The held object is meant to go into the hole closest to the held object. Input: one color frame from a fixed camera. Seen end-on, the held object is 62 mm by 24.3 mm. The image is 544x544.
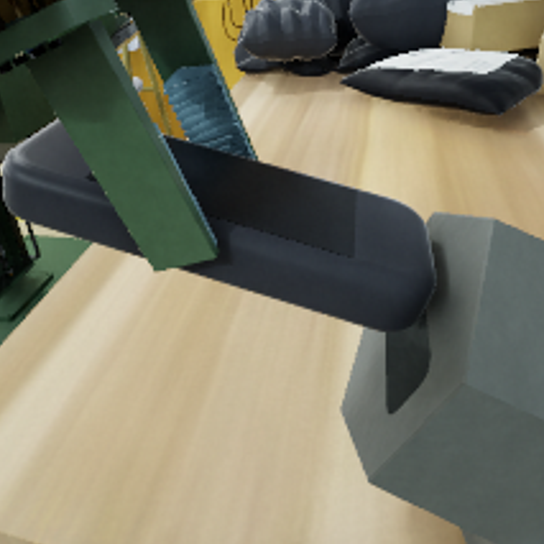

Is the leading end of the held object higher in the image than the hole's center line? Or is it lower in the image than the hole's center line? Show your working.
Leading end at [424, 270], hole at [404, 328]
Gap along the axis ≈ 3.7 mm
Pushed straight in, it lands at [433, 274]
Its miss has a component of 61.4 px up in the image
Scale that way ≈ 2.66 px/mm
Offset = 61.4 / 2.66 = 23.1 mm
Answer: Higher
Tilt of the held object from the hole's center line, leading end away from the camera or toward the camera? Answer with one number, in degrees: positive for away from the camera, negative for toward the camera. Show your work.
If it were straight, the held object would be seen about 70° from end-on
It's seen about 74° from end-on
Its rear end leans 74 - 70 = 4° away from the camera, so its leading end points toward the camera
Answer: -4
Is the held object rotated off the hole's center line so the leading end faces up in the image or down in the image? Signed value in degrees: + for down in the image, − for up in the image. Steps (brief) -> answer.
Leading end at [424, 270]
50 mm back along its center line: [294, 231]
If it were straight, that would be at [301, 214]
The difference has a component of 18.5 px down in the image
At about 2.62 px/mm, that's 18.5 / 2.62 = 7.1 mm
Its rear end leans asin(7.1 / 50) = 8° that way, so its leading end points up in the image
Answer: -8
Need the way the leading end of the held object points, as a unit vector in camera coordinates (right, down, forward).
[0.95, 0.28, -0.11]
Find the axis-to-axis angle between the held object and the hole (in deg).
9°
